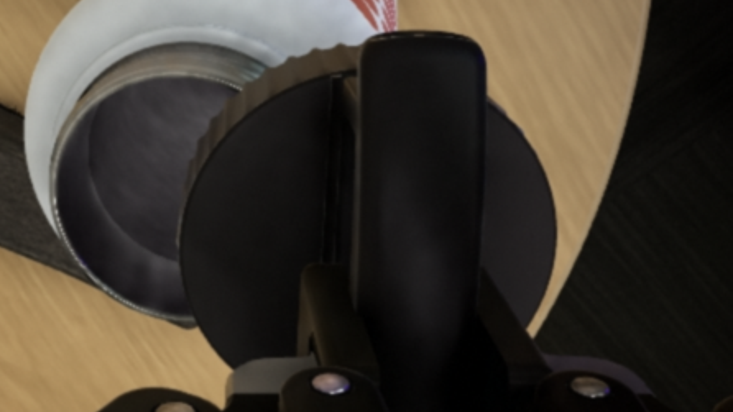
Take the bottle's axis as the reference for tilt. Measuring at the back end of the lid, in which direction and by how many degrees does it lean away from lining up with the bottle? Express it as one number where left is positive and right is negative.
-9°

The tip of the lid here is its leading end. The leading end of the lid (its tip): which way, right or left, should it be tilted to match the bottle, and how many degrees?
Right, 9°

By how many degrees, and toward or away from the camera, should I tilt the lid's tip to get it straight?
3 degrees, toward the camera.

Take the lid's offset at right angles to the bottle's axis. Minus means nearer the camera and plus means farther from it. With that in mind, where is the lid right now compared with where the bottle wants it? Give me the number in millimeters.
-10.9 mm

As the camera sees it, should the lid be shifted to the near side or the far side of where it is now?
the far side

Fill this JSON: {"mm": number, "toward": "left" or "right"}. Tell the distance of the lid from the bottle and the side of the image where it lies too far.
{"mm": 34.0, "toward": "right"}
